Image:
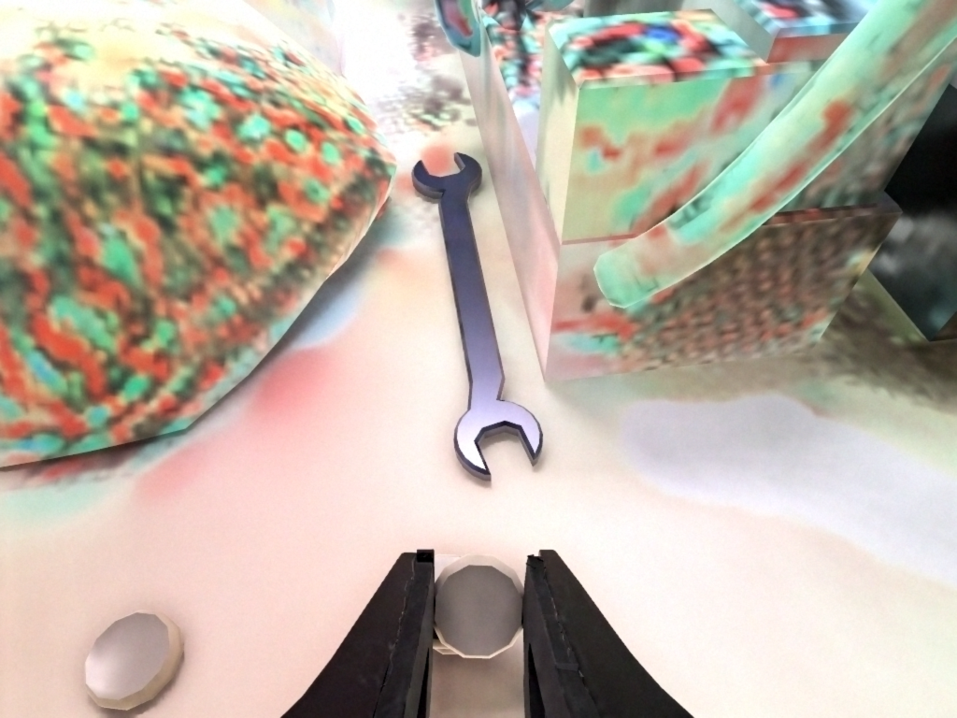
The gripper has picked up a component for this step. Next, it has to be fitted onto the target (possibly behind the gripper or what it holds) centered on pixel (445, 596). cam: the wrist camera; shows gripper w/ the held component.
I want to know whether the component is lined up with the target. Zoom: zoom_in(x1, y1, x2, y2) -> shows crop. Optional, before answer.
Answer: zoom_in(350, 448, 620, 718)
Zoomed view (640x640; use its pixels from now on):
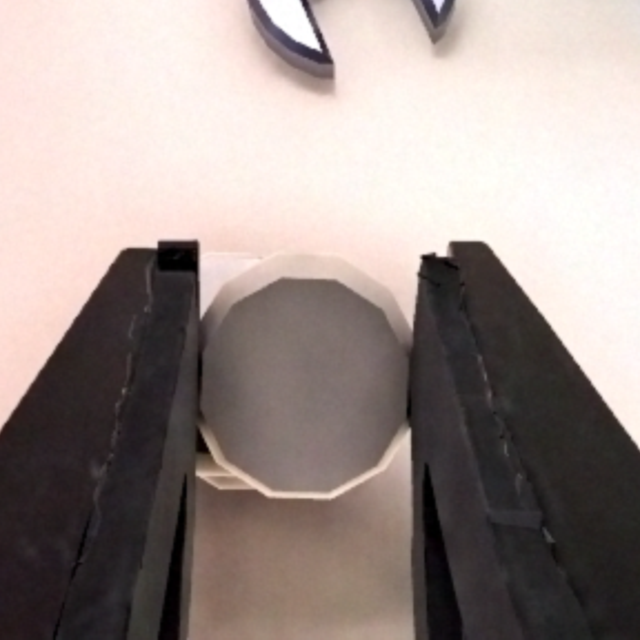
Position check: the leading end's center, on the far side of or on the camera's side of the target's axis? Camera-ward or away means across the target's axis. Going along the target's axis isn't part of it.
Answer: camera's side
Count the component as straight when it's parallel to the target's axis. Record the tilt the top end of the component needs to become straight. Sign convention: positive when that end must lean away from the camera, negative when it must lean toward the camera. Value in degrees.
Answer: 33.4°
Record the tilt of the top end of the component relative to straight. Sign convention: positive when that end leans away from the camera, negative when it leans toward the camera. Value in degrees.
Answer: -33.4°
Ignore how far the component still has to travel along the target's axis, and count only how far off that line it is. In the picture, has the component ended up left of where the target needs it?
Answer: No
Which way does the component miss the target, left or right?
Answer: right
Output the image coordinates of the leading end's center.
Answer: (303, 364)
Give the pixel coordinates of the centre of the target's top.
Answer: (226, 351)
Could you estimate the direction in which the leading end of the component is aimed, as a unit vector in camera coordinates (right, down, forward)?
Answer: [-0.01, 0.11, 0.99]
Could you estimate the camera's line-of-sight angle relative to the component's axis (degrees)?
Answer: 16.5°
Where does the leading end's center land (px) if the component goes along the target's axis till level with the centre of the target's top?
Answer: (304, 386)
